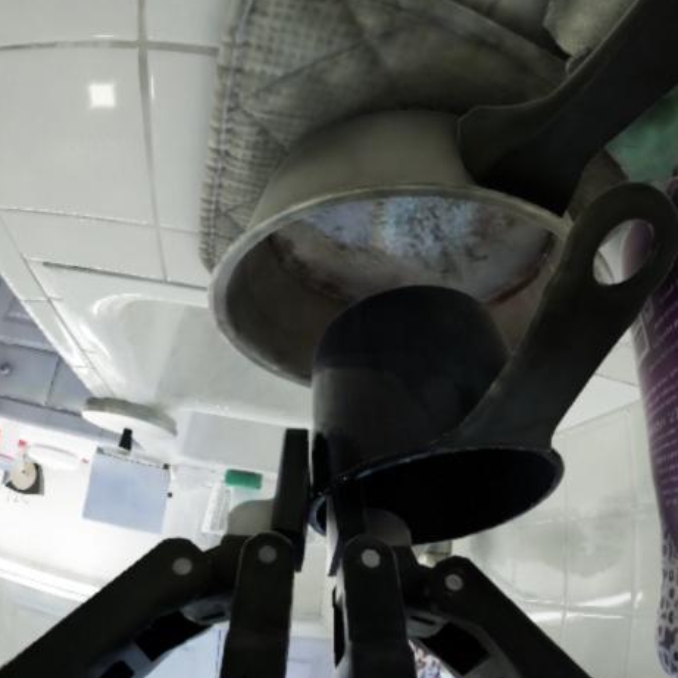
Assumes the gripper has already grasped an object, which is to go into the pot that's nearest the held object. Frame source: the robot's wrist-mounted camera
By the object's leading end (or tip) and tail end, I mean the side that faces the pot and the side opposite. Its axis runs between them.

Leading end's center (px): (407, 353)
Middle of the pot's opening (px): (414, 336)
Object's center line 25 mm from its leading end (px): (419, 409)
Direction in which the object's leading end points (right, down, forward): [-0.04, -0.77, 0.64]
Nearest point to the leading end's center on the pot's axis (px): (413, 364)
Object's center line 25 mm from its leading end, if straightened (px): (405, 418)
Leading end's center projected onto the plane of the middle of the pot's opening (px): (407, 323)

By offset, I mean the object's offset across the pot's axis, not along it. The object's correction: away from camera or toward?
Away from the camera.

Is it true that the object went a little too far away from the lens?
No

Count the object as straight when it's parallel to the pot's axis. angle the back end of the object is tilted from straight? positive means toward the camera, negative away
+16°

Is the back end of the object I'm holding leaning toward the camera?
Yes.

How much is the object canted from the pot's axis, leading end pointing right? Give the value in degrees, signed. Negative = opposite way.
-11

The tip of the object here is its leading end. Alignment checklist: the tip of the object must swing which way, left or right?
right
